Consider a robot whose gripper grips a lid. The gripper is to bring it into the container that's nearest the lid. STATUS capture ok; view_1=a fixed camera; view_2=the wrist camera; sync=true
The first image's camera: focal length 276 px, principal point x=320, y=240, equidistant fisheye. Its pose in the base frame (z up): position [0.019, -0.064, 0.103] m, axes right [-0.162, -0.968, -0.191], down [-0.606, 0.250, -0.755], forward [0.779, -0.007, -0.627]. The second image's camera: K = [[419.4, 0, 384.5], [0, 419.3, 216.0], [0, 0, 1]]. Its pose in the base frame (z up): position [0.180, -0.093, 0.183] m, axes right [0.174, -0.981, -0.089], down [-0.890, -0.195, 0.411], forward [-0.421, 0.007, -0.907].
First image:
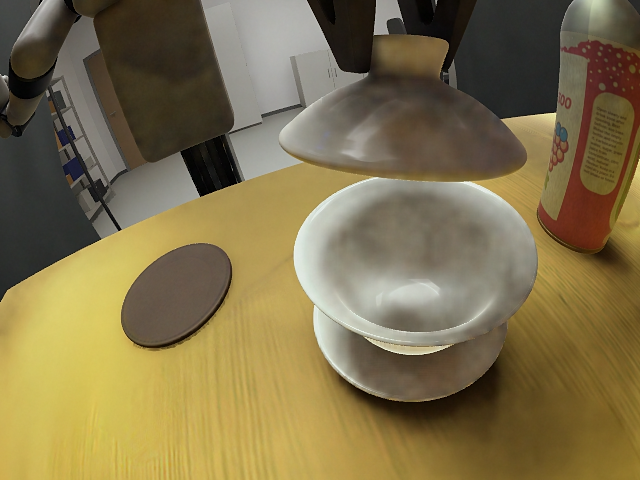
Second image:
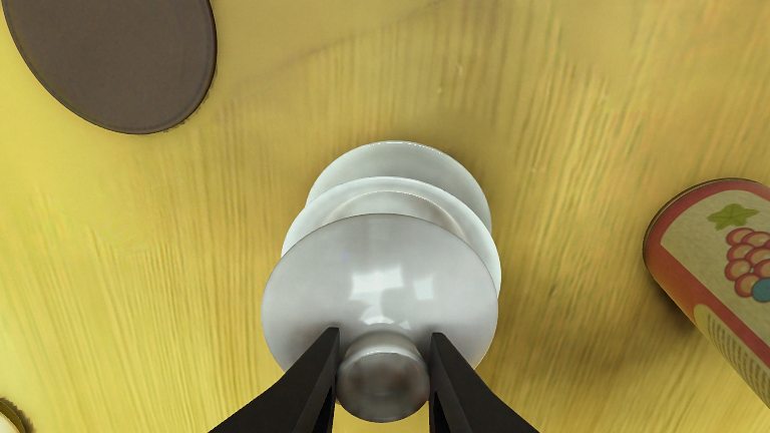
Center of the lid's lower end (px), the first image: x=403, y=132
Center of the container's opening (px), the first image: x=416, y=230
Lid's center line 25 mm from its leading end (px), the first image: x=403, y=50
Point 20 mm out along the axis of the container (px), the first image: x=417, y=180
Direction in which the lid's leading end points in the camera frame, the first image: [0.08, 0.80, 0.59]
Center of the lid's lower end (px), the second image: x=380, y=319
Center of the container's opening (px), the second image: x=387, y=280
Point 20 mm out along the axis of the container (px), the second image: x=383, y=311
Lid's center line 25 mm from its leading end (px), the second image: x=382, y=377
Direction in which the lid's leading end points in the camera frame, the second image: [-0.04, -0.40, 0.92]
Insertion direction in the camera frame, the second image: [0.09, -0.41, 0.91]
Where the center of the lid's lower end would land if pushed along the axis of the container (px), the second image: x=388, y=265
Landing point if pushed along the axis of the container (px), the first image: x=406, y=219

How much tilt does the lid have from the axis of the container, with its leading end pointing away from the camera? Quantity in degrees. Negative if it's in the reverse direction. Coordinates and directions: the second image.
2

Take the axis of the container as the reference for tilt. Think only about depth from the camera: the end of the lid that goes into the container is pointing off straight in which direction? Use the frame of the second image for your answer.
Away from the camera

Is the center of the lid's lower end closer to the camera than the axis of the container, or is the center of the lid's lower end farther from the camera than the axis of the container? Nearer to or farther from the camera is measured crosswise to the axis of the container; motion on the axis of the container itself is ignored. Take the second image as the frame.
Closer

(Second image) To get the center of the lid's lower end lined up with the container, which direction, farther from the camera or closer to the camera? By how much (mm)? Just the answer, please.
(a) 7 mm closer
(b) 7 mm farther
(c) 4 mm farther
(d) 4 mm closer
b

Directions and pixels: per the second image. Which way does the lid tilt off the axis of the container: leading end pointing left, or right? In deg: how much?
Left, 7°

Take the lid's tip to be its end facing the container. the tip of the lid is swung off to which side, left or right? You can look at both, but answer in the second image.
left

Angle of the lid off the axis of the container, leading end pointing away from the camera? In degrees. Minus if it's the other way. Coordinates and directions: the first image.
-5
